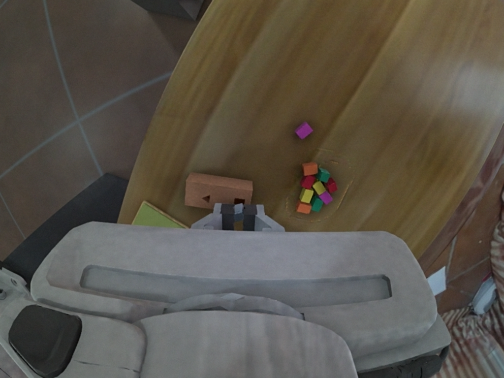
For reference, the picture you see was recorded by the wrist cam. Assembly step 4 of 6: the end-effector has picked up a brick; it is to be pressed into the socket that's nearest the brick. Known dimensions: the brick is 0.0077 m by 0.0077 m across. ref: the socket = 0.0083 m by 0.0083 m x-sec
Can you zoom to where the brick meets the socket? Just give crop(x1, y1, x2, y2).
crop(190, 160, 290, 260)
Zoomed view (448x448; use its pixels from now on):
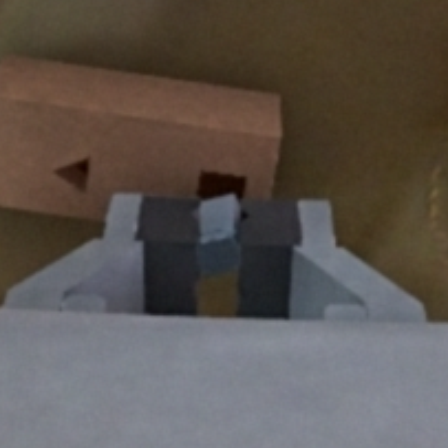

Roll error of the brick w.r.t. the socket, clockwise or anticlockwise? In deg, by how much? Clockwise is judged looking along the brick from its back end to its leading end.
anticlockwise, 26 degrees

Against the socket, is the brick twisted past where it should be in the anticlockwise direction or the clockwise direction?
anticlockwise

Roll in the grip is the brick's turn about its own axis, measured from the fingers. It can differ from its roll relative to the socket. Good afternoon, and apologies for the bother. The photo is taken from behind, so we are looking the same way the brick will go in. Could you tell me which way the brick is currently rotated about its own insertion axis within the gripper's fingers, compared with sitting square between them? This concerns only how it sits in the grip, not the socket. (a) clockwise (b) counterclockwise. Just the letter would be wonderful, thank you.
b

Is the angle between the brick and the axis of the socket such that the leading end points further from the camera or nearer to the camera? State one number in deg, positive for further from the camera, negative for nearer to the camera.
-8

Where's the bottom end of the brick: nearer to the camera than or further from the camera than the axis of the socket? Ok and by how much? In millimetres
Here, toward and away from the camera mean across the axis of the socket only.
further, 2.3 mm

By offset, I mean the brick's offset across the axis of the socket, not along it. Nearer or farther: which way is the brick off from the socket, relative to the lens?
Farther

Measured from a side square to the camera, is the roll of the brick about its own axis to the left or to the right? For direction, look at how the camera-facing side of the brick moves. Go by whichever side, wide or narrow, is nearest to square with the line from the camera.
left

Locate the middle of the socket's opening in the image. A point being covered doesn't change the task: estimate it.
(221, 195)

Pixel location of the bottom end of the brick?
(220, 215)

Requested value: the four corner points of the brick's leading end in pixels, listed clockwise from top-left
(191, 203), (234, 192), (248, 227), (206, 238)

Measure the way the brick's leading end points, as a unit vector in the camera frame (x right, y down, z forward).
[-0.01, -0.53, 0.85]

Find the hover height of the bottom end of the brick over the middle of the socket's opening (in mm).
3.0 mm

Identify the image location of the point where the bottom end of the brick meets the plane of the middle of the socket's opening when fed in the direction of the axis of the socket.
(220, 207)

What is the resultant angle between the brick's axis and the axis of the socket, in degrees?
8 degrees

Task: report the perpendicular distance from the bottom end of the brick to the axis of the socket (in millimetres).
2.3 mm
